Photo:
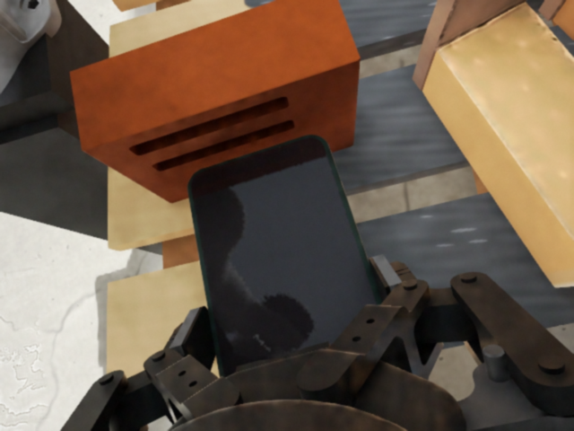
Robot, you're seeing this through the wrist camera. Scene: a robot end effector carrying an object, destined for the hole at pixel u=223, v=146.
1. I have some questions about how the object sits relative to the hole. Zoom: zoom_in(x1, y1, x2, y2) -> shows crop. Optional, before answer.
zoom_in(60, 10, 370, 320)
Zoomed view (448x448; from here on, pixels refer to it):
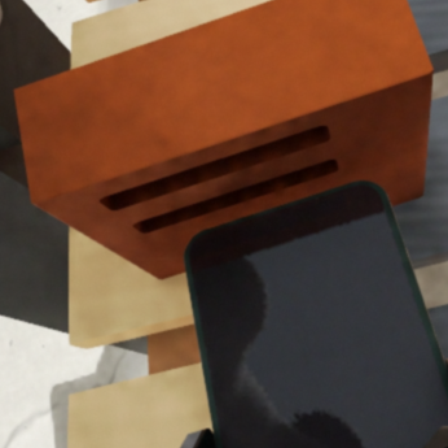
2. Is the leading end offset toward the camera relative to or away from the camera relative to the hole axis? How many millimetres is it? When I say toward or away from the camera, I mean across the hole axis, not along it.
Away, 1 mm
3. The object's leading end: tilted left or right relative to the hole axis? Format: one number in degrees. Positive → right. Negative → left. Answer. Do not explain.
1
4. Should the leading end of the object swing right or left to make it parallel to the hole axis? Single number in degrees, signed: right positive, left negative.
-1
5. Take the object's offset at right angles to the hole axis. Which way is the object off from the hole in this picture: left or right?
right
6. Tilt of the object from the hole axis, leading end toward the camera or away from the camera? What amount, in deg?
Away, 7 degrees
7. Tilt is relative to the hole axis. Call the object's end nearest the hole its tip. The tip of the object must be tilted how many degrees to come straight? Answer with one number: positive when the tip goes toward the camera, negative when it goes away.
+7°
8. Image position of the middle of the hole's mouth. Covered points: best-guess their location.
(236, 197)
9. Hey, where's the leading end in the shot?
(281, 209)
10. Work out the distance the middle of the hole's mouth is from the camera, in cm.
22.4 cm
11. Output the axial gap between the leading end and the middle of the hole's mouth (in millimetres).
9 mm
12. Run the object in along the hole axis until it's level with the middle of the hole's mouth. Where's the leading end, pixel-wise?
(275, 189)
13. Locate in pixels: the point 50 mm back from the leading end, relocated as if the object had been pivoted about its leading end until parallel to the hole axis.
(315, 331)
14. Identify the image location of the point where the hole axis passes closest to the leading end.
(241, 217)
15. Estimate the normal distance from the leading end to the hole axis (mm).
16 mm
